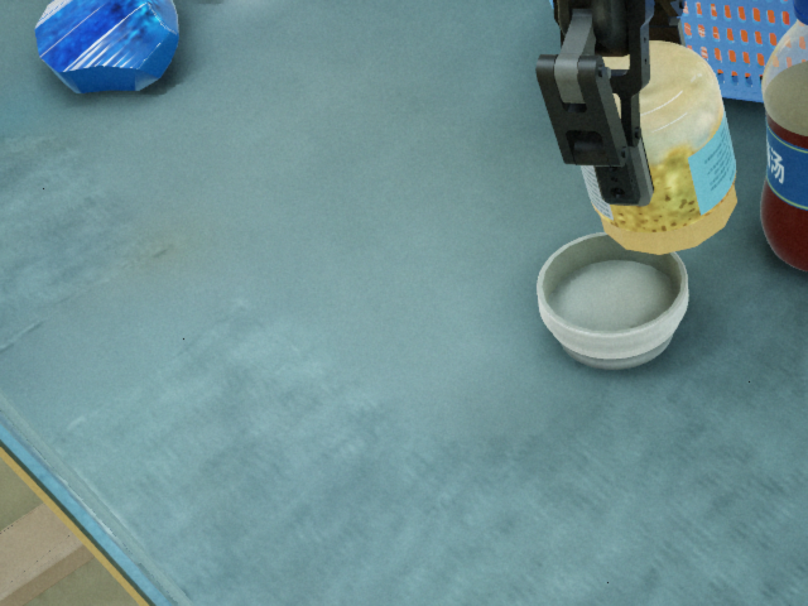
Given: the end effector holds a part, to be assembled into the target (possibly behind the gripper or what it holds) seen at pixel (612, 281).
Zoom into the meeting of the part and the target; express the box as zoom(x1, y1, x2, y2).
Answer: zoom(368, 30, 808, 470)
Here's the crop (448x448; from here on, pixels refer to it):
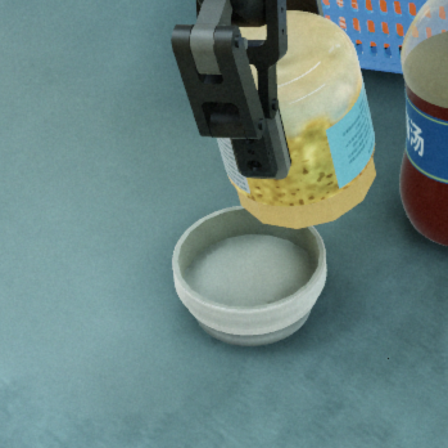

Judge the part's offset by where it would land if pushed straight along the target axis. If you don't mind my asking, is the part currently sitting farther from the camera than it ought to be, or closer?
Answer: farther

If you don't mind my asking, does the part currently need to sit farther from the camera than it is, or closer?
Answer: closer

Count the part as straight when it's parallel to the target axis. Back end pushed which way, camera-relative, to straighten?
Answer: Away from the camera.

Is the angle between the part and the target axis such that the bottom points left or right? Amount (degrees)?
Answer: right, 7.7 deg

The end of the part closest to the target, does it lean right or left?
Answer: It leans right.

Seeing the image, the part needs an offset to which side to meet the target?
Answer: The left

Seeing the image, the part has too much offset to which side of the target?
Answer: The right

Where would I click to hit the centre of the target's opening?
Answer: (248, 256)

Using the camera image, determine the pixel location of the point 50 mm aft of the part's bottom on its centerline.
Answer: (285, 95)

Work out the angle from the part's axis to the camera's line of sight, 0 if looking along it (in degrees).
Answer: 46.4 deg

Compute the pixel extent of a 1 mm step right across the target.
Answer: 2.2

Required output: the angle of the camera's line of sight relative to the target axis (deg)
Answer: 45.9 deg

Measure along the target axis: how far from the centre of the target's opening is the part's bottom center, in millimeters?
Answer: 32.2 mm

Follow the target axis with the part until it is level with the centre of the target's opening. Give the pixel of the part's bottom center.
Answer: (308, 229)

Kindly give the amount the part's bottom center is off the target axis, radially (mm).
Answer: 31.6 mm
